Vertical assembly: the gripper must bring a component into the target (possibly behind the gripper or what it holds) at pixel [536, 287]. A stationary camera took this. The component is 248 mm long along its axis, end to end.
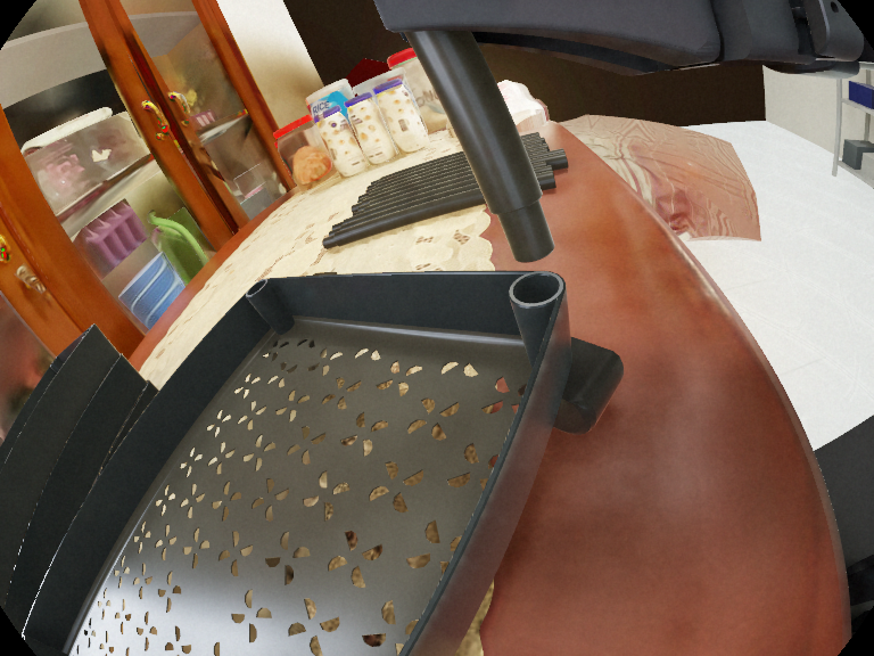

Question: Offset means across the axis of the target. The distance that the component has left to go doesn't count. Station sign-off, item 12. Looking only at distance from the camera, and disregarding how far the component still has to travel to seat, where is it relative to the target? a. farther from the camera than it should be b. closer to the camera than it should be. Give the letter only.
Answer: a
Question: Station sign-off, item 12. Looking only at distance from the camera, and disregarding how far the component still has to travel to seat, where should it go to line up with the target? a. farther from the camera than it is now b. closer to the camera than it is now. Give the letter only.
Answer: b
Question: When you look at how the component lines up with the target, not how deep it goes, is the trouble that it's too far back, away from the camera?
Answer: Yes
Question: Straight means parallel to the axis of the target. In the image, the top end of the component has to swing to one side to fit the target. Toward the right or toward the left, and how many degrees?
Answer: Toward the right, 5.9°
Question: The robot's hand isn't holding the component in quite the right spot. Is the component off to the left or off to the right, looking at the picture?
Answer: It's off to the right.
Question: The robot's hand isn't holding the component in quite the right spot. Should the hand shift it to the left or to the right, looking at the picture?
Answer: It should shift it to the left.
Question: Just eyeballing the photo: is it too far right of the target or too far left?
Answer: It's too far right.
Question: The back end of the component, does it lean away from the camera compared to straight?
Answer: Yes
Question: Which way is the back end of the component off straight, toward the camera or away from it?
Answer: Away from the camera, by 9.6°.
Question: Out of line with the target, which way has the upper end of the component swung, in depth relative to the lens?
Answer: Away from the lens
